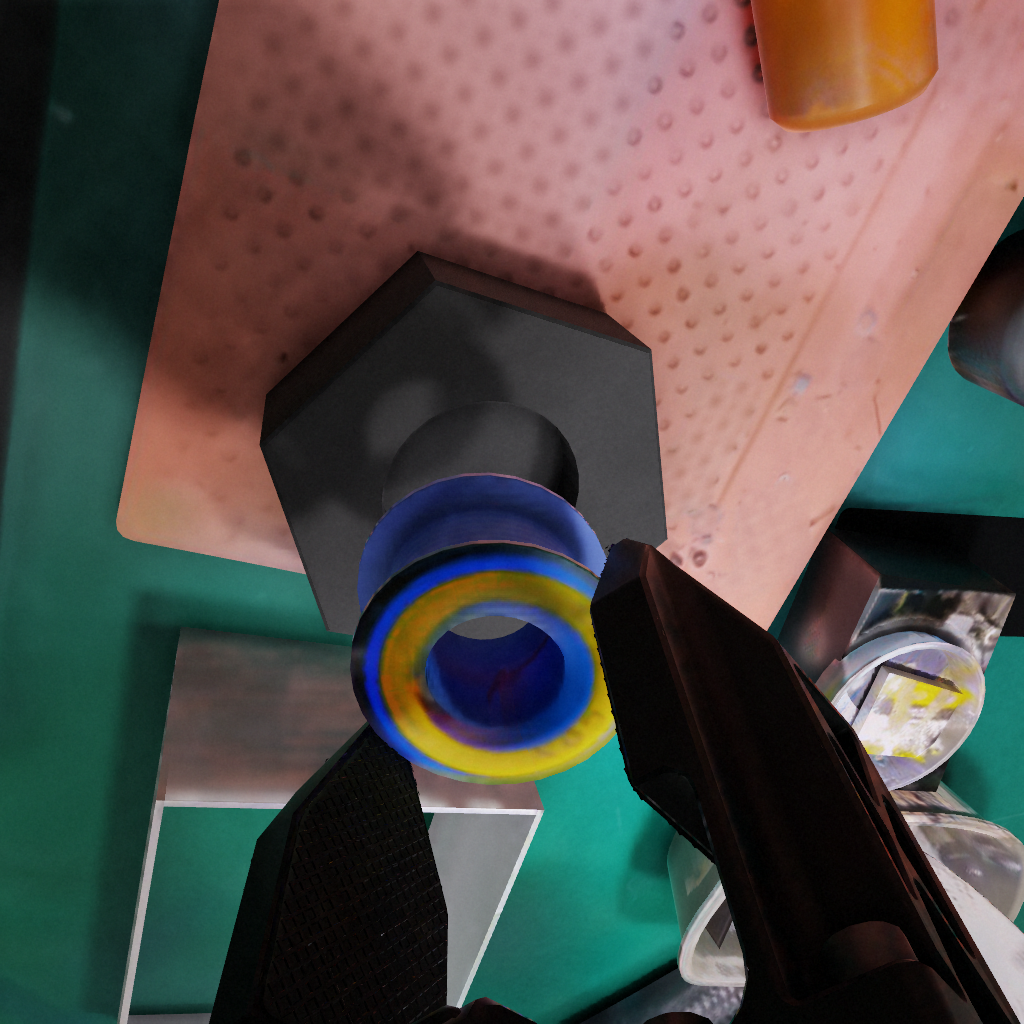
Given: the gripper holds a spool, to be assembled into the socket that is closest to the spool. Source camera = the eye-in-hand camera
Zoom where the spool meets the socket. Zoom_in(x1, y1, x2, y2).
zoom_in(100, 230, 630, 760)
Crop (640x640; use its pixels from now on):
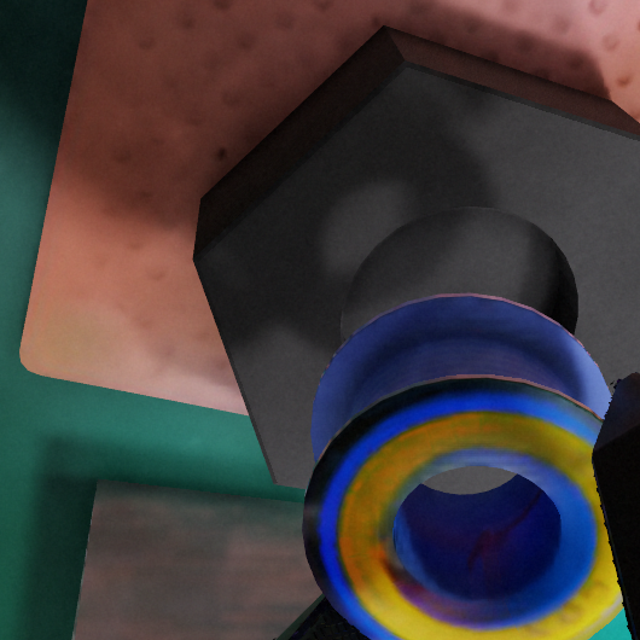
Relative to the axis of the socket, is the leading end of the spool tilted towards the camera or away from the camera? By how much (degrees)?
Away, 5°
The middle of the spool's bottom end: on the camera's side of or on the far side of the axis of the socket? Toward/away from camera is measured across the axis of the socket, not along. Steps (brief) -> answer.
Leading end at (463,433), socket at (462,322)
Gap along the axis ≈ 40.7 mm
Pushed straight in, it lands at (420,307)
Its miss has a component of 28.5 px towards the camera
Scale that way ≈ 4.95 px/mm
Offset = 28.5 / 4.95 = 5.8 mm
=> Camera's side
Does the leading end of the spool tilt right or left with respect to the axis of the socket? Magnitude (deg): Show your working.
Leading end at (463,433)
20 mm back along its center line: (455,521)
If it were straight, that would be at (493,521)
The difference has a component of 34.8 px left
At about 8.14 px/mm, that's 34.8 / 8.14 = 4.3 mm
Its rear end leans asin(4.3 / 20) = 12° that way, so its leading end points right
=> Right, 12°
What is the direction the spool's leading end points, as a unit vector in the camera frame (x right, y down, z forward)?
[0.01, -0.46, 0.89]
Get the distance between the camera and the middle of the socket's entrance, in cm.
17.7 cm
